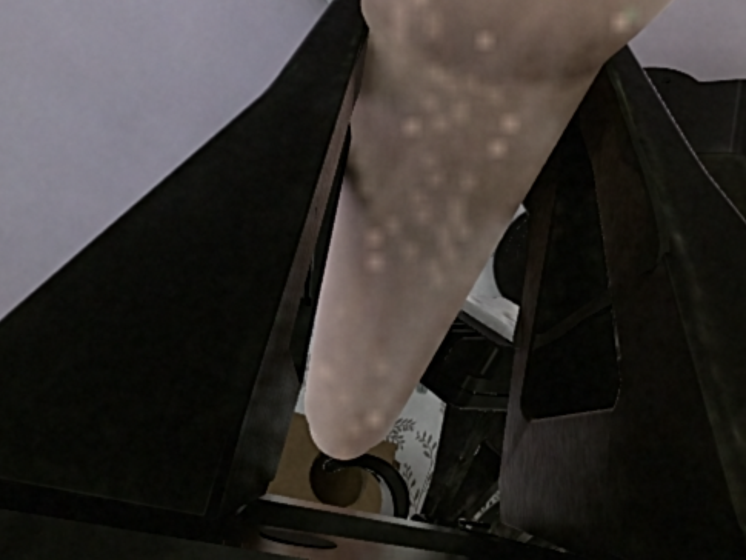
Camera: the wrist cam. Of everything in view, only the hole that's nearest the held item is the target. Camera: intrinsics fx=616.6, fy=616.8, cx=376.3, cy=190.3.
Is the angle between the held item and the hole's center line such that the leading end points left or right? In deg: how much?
0°
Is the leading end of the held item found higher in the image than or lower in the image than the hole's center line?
lower
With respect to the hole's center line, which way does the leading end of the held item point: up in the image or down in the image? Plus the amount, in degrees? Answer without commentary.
6° down
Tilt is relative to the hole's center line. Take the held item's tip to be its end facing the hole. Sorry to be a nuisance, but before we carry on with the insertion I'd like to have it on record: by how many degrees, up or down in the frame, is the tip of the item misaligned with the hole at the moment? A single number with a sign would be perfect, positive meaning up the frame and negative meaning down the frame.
-6°
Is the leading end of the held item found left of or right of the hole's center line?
left
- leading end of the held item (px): (344, 423)
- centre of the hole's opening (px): (338, 475)
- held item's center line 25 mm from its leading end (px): (353, 398)
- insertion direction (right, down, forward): [-0.15, 0.53, 0.83]
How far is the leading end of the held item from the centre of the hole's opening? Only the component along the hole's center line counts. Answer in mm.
Unclear from nearly end-on: roughly 173 to 217 mm. A look from the side would settle it.
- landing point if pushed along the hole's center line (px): (310, 491)
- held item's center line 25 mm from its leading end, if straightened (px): (352, 407)
